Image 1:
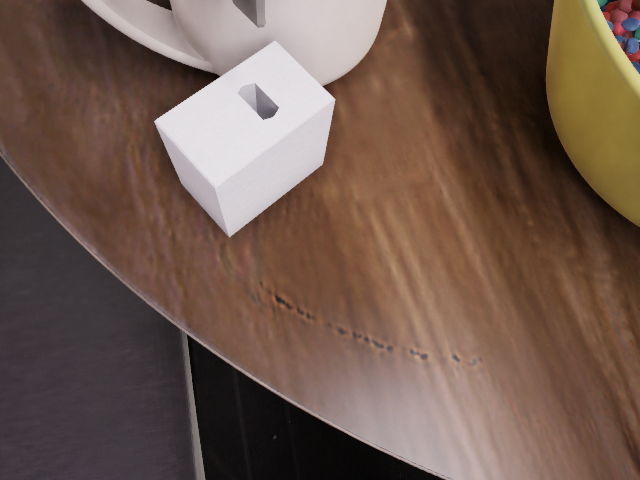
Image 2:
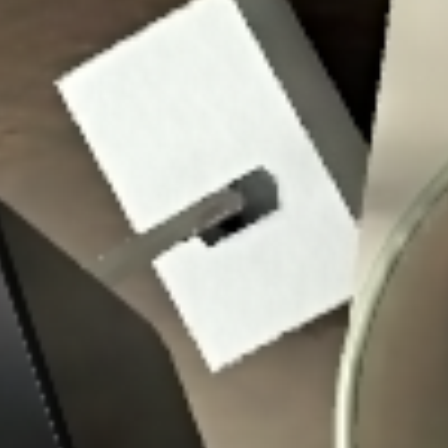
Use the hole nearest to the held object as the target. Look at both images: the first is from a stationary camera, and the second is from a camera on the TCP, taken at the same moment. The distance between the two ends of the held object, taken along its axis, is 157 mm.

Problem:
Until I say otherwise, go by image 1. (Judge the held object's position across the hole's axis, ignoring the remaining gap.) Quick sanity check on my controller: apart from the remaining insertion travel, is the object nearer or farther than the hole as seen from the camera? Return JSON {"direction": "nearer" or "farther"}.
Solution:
{"direction": "farther"}

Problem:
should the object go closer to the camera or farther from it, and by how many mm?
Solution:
closer to the camera, 2.7 mm

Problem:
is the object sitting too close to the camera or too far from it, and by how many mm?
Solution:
too far from the camera, 2.7 mm

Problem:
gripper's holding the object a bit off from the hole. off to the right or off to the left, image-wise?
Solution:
to the left

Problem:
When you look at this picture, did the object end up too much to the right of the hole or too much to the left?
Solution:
left

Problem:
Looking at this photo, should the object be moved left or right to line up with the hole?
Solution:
It should be moved right.
